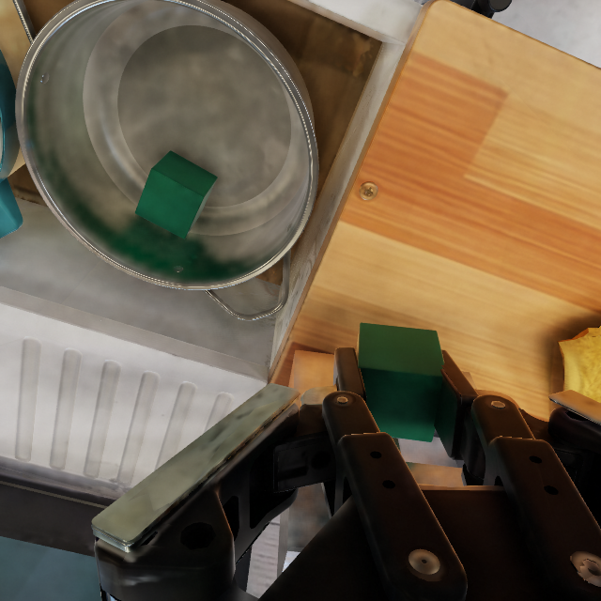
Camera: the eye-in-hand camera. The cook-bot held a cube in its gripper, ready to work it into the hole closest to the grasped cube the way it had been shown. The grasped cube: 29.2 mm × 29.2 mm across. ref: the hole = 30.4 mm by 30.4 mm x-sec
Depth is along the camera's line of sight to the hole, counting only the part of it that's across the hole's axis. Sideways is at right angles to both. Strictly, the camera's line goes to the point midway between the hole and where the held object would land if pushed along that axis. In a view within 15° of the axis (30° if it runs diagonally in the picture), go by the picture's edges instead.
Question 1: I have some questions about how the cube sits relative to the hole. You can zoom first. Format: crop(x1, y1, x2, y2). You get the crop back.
crop(270, 230, 560, 520)
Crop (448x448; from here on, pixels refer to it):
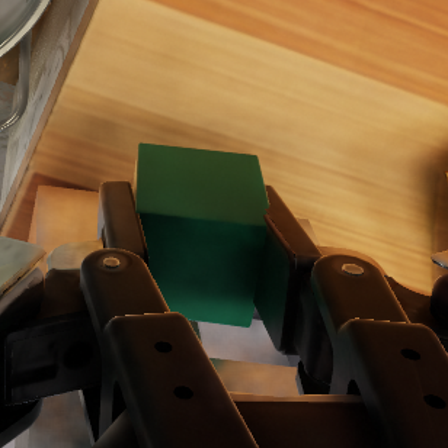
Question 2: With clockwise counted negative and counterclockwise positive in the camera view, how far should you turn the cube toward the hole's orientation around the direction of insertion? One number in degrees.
+7°
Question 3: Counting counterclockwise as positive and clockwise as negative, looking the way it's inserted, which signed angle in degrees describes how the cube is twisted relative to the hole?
-7°
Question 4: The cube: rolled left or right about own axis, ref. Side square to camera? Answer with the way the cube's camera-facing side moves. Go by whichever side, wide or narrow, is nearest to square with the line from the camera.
Right
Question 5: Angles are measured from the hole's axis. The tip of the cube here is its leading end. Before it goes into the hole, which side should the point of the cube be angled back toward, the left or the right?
It should be angled back toward the left.
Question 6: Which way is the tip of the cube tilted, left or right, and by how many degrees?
Right, 7 degrees
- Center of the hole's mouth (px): (254, 313)
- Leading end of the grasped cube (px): (183, 277)
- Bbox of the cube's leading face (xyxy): [122, 233, 250, 329]
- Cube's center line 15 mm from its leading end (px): (192, 230)
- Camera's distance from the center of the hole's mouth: 18.9 cm
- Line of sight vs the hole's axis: 49 degrees
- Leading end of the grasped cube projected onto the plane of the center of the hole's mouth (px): (179, 290)
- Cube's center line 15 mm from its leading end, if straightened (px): (199, 232)
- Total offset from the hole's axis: 18.8 mm
